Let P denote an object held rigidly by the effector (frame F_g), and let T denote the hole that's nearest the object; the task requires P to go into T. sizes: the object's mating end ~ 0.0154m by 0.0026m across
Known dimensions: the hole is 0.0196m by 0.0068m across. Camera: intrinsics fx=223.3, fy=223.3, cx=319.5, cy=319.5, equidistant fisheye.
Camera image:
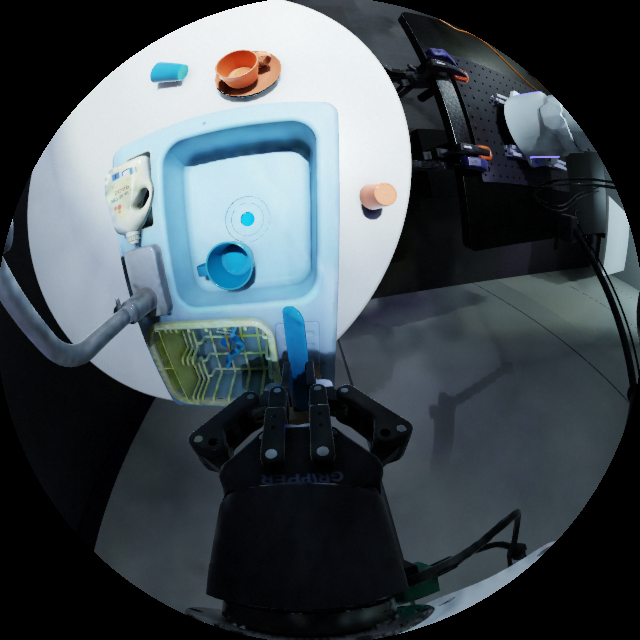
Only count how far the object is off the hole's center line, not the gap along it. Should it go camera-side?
No.
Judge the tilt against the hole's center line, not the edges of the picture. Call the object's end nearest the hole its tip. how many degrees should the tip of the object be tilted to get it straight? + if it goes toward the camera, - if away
-9.4°
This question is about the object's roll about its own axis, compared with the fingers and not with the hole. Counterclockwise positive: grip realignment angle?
+17.0°
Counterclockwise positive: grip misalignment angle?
-17.0°
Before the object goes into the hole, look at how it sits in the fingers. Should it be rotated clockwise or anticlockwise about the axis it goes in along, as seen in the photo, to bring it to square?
It should be rotated anticlockwise.
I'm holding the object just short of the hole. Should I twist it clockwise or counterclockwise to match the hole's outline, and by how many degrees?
Counterclockwise, 16.9 degrees.
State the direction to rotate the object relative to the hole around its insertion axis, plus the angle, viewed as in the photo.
counterclockwise, 16.9°
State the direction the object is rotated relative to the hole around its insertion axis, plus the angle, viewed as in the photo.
clockwise, 16.9°
